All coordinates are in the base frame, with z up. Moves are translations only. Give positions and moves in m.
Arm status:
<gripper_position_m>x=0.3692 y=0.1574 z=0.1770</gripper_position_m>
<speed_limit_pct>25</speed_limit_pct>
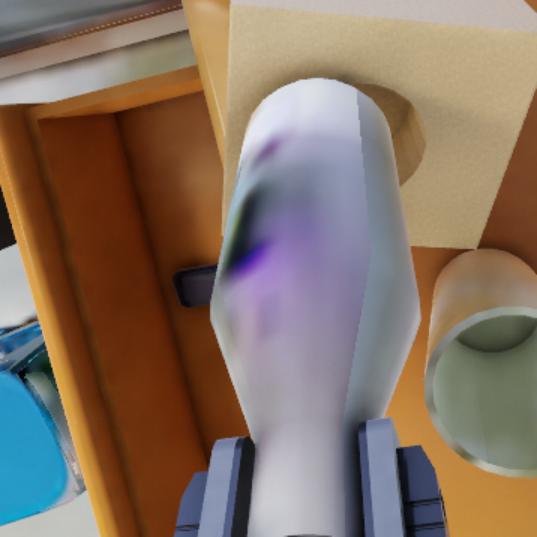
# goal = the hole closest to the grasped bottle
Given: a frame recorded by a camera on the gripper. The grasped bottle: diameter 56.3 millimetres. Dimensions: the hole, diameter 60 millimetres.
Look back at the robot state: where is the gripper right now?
x=0.3692 y=0.1574 z=0.1770

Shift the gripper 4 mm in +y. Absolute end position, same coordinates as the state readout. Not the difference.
x=0.3692 y=0.1614 z=0.1770
